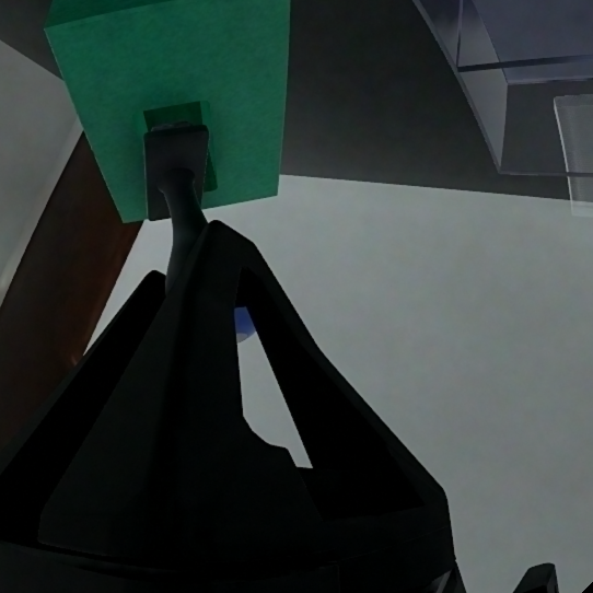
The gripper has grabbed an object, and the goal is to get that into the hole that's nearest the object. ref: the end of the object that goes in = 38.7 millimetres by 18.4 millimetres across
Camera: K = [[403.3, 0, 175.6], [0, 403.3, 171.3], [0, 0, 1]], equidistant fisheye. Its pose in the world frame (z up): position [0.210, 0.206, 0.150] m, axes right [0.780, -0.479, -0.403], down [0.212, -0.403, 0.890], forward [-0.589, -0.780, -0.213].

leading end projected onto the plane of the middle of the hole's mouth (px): (169, 156)
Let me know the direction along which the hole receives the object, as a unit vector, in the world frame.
[-0.63, -0.15, -0.76]
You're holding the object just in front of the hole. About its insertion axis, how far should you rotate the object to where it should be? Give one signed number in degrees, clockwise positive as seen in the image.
-9.5°
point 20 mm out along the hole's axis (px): (188, 205)
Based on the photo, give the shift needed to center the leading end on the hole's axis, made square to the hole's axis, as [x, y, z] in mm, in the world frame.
[2.3, -1.9, -1.5]
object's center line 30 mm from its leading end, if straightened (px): (182, 242)
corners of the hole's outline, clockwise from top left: (130, 113), (209, 99), (218, 189), (156, 200)
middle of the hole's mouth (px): (179, 156)
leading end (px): (170, 161)
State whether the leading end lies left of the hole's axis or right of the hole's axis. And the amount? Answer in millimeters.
left, 3 mm
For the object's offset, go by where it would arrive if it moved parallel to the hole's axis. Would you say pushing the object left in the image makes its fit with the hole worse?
Yes
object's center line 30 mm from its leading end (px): (194, 239)
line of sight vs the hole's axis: 47.4°
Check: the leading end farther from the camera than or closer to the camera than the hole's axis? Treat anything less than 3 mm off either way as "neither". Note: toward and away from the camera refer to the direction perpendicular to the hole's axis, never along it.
neither
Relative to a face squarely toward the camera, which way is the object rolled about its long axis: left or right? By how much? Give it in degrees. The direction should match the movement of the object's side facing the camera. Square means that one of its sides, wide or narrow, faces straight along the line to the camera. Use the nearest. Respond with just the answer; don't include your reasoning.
right, 12.5°
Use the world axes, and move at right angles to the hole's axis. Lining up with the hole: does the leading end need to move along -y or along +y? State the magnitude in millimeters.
-y, 2 mm
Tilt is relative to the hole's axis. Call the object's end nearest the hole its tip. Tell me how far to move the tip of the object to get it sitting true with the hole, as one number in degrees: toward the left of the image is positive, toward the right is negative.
-6.4°
